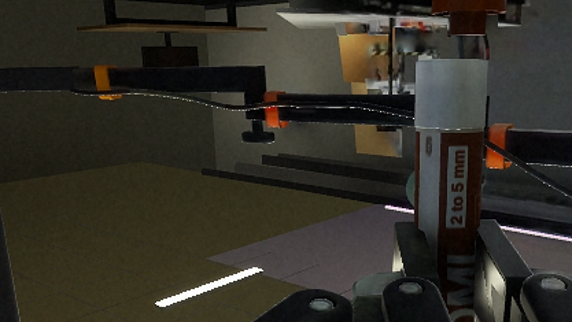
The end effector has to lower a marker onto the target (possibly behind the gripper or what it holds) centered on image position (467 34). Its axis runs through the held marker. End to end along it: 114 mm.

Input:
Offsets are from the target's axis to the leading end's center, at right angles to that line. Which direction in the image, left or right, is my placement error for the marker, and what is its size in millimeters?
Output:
Left, 3.8 mm
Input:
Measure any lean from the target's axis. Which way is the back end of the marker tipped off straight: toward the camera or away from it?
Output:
The back end is tipped toward the camera.
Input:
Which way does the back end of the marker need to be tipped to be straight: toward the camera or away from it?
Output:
The back end needs to be tipped away from the camera.
